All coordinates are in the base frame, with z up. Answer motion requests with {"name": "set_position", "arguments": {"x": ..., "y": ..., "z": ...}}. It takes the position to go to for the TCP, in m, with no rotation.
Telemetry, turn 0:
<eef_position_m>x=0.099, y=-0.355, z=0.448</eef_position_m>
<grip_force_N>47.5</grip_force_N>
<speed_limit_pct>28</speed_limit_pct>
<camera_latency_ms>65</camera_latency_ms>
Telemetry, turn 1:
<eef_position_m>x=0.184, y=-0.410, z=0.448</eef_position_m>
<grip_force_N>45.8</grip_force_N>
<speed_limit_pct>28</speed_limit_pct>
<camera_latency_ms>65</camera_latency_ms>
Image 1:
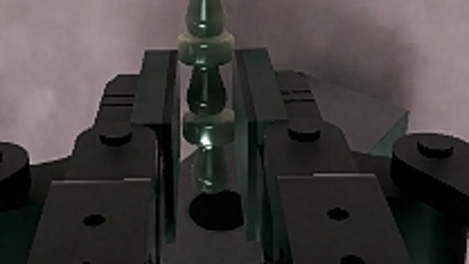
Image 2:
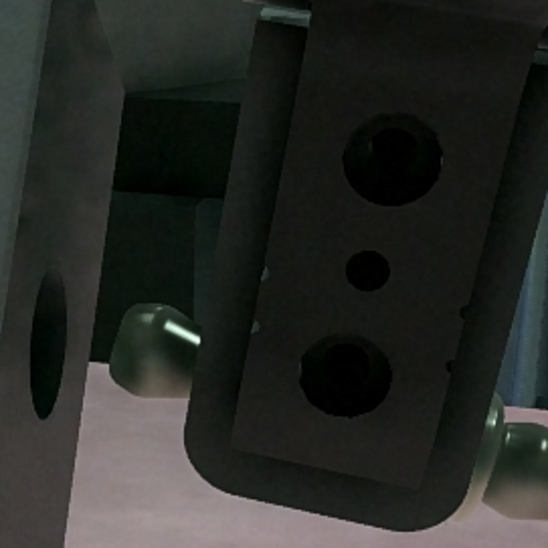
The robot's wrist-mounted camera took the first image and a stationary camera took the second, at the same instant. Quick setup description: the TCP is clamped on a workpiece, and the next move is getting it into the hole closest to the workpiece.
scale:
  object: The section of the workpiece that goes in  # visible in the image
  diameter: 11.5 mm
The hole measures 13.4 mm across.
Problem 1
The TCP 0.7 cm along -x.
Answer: {"name": "set_position", "arguments": {"x": 0.177, "y": -0.410, "z": 0.448}}
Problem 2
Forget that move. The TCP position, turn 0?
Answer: x=0.099, y=-0.355, z=0.448
